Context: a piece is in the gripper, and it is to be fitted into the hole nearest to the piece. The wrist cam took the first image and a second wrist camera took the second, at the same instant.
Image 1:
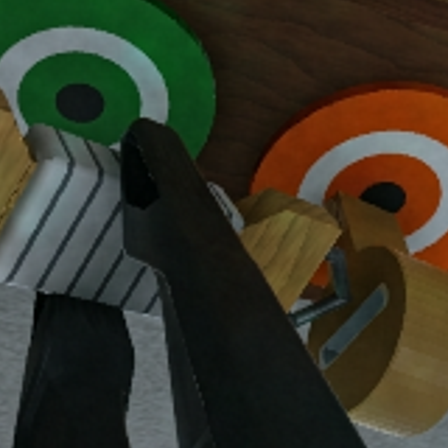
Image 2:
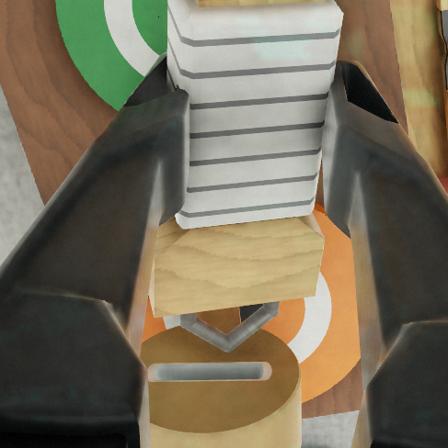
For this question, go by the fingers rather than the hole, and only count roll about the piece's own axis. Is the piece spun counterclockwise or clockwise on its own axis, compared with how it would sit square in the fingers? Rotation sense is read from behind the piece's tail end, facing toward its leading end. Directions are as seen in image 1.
Counterclockwise
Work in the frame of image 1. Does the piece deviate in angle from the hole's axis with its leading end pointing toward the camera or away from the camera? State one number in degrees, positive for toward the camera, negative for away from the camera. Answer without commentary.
-13.2
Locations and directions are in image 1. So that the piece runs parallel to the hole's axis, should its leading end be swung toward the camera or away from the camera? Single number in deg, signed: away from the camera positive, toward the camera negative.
-13.2
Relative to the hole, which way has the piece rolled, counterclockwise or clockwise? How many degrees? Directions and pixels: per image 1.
Counterclockwise, 16.0°
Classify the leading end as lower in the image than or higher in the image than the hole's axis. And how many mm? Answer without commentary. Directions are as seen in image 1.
Higher, 5.2 mm
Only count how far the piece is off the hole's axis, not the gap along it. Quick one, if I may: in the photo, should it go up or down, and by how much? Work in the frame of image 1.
Down, 5.2 mm
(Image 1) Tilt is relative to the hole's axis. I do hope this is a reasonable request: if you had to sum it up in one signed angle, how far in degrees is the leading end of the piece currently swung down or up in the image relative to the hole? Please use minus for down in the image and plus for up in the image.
+3.1°
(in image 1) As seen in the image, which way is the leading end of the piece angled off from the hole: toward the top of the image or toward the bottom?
top
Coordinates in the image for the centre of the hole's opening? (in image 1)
(352, 327)
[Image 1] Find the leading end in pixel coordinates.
(349, 298)
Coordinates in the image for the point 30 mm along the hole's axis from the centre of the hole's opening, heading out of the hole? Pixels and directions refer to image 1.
(221, 280)
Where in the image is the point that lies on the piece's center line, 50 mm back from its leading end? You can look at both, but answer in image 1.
(140, 237)
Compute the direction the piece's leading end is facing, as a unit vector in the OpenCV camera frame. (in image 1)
[0.74, 0.30, 0.60]
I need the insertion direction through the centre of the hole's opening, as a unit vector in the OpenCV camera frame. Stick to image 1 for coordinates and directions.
[0.84, 0.36, 0.40]
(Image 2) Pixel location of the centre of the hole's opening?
(208, 371)
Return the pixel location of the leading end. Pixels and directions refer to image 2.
(227, 349)
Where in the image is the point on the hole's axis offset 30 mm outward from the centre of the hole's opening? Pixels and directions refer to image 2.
(199, 234)
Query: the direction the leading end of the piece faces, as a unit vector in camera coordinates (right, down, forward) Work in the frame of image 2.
[-0.07, 0.77, 0.63]
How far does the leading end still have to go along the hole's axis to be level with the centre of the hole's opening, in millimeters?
2.3 mm
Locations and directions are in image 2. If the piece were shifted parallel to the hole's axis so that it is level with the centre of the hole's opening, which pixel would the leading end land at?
(227, 358)
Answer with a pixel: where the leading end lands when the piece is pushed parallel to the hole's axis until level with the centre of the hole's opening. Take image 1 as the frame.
(358, 301)
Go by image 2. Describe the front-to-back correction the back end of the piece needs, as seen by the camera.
Leaning away from the camera
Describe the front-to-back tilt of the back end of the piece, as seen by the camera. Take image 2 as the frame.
Leaning toward the camera
